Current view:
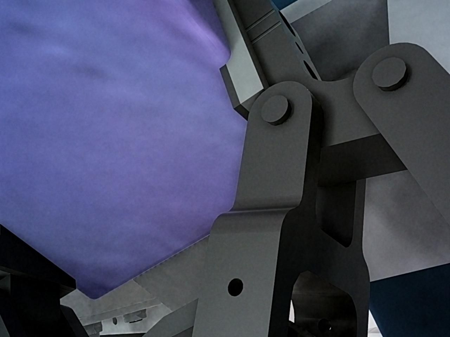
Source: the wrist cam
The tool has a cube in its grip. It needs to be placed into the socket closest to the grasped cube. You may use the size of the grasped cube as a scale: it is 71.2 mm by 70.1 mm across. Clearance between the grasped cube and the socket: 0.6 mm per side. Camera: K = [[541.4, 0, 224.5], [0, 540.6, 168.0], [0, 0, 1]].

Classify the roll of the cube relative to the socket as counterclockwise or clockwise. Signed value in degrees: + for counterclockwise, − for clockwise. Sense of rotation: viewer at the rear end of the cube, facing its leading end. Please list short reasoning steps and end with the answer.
Across its leading end, its midline runs from (111, 217) to (300, 97)
Matched to the socket, that would run from (118, 197) to (301, 116)
So it's rolled about 15° counterclockwise
Final answer: 15

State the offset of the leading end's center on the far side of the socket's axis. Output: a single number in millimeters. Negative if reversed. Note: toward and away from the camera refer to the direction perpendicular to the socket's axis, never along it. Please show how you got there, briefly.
Leading end at (199, 161), socket at (277, 84)
Gap along the axis ≈ 1.3 mm
Pushed straight in, it lands at (202, 164)
Its miss has a component of 10.9 px to the near side
Scale that way ≈ 1.48 px/mm
Offset = 10.9 / 1.48 = 7.4 mm
Final answer: -7.4

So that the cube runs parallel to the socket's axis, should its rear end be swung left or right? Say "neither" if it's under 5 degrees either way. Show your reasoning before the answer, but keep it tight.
Leading end at (199, 161)
50 mm back along its center line: (75, 30)
If it were straight, that would be at (74, 31)
The difference has a component of 2.0 px right
At about 3.99 px/mm, that's 2.0 / 3.99 = 0.5 mm
Its rear end leans asin(0.5 / 50) = 1° that way, so its leading end points left
Final answer: neither
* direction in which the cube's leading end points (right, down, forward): [0.59, 0.65, 0.48]
